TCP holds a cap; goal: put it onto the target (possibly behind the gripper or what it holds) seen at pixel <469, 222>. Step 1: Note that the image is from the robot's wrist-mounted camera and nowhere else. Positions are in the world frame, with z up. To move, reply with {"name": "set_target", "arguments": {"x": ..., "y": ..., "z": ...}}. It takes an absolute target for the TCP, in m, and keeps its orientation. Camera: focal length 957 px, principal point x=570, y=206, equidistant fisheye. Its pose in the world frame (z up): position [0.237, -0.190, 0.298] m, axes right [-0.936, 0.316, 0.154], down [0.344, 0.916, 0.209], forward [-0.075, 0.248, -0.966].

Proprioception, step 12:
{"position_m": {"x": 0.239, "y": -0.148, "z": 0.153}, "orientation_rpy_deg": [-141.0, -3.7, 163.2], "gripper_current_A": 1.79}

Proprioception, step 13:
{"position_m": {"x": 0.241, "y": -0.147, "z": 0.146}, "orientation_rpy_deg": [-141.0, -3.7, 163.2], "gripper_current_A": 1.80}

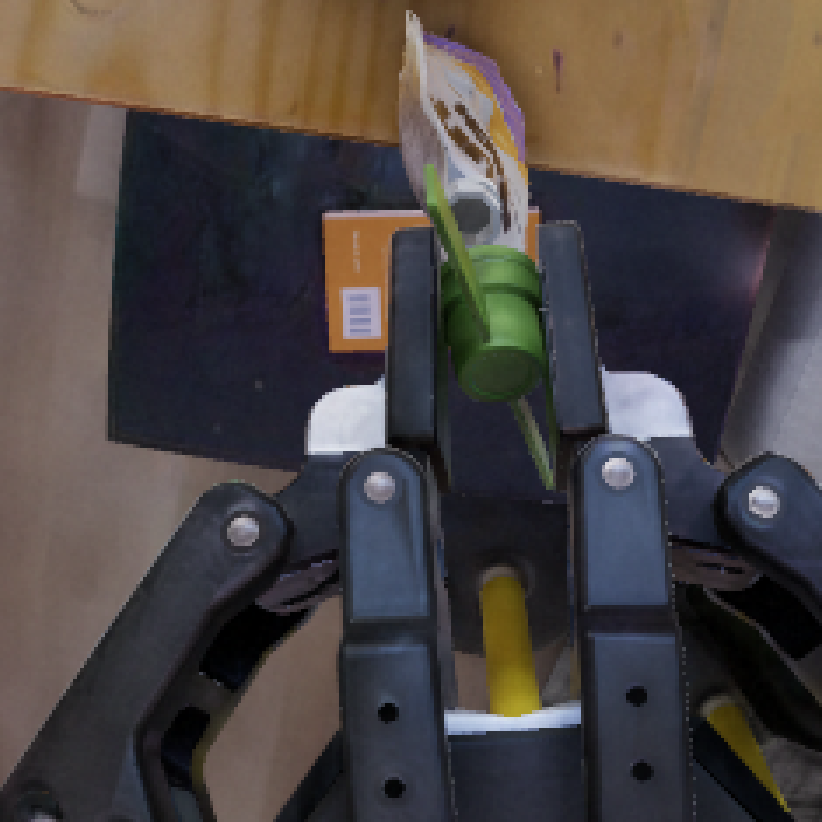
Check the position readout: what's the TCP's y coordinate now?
-0.147 m
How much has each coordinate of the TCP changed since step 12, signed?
{"x": 0.002, "y": 0.001, "z": -0.007}
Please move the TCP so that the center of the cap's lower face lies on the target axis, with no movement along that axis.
{"name": "set_target", "arguments": {"x": 0.241, "y": -0.152, "z": 0.146}}
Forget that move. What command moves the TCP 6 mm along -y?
{"name": "set_target", "arguments": {"x": 0.241, "y": -0.153, "z": 0.146}}
